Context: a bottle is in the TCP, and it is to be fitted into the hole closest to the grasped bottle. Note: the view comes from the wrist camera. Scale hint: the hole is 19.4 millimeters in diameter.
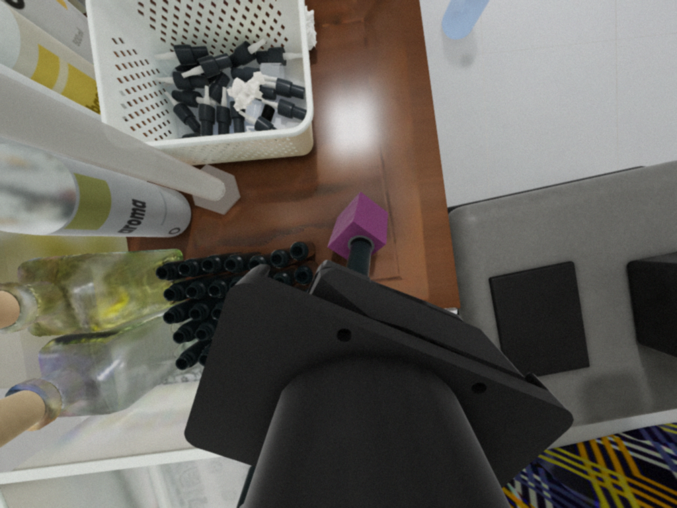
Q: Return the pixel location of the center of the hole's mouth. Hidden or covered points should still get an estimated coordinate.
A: (360,245)
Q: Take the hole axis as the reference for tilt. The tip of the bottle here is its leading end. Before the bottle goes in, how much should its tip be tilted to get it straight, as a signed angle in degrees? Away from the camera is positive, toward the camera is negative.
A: -5°
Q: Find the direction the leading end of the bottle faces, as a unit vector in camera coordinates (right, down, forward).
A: [0.18, -0.61, 0.77]
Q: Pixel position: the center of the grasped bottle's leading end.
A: (360,249)
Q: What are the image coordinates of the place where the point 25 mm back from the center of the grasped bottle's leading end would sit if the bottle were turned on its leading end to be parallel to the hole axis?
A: (357,269)
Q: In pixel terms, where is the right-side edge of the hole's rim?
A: (371,247)
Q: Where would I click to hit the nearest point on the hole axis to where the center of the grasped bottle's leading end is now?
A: (360,249)
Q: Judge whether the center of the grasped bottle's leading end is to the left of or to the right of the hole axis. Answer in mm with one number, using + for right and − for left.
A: 0.4
